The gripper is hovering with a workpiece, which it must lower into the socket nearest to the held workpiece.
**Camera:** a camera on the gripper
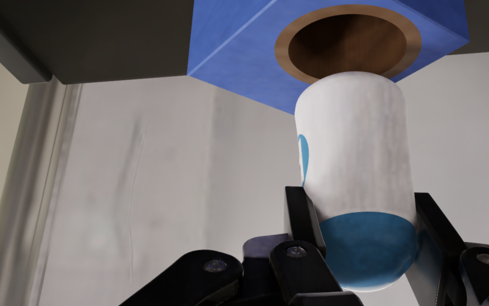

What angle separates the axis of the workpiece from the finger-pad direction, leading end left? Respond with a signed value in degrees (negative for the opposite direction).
0
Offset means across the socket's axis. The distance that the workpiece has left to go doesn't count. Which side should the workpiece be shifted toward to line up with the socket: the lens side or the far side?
the lens side
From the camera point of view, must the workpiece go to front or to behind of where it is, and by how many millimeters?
To front, 8 mm
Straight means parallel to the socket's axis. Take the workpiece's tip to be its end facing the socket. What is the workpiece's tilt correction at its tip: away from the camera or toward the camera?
The tip needs 9° toward the camera.
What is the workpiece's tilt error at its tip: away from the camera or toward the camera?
The tip is off by 9° away from the camera.
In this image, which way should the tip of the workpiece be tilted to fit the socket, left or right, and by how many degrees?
Right, 2 degrees
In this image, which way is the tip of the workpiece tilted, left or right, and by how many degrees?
Left, 2 degrees
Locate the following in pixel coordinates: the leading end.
[349, 103]
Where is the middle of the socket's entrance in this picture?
[346, 50]
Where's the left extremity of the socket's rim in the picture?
[288, 54]
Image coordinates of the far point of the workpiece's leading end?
[350, 133]
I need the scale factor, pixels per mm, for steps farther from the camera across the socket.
1.8
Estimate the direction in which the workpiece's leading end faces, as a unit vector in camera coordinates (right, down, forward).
[0.01, -0.82, 0.57]
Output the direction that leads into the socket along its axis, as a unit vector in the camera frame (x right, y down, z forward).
[0.03, -0.90, 0.43]
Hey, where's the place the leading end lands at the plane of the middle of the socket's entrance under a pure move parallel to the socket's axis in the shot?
[347, 65]
